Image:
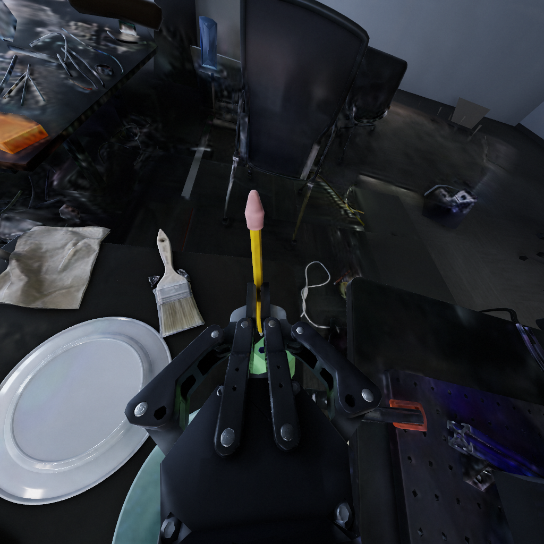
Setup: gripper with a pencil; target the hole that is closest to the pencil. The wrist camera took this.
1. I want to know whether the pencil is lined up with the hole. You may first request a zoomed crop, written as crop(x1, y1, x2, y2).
crop(210, 290, 310, 390)
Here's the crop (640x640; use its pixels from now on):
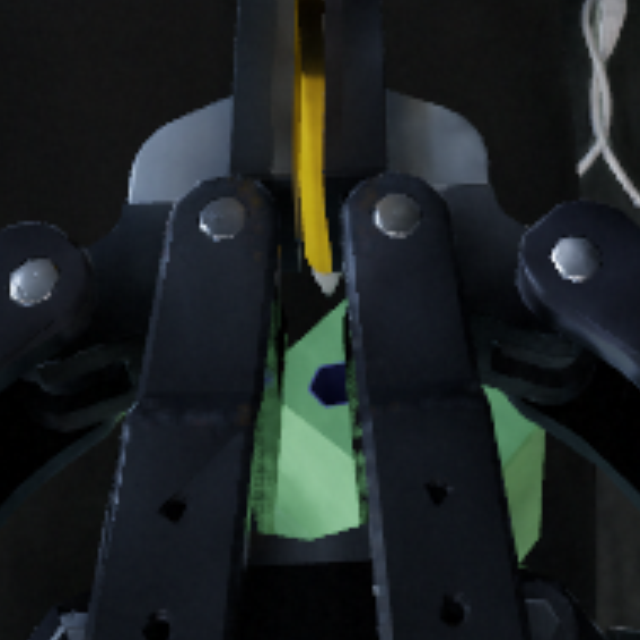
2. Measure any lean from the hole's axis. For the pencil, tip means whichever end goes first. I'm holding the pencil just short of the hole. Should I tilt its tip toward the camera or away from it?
Toward the camera.
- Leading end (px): (329, 297)
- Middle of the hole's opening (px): (335, 384)
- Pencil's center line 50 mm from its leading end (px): (320, 128)
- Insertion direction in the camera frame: [0.03, 0.88, 0.48]
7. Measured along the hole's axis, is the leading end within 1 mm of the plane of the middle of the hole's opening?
No
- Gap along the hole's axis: 23.6 mm
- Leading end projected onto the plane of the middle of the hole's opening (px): (335, 383)
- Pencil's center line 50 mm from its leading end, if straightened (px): (312, 80)
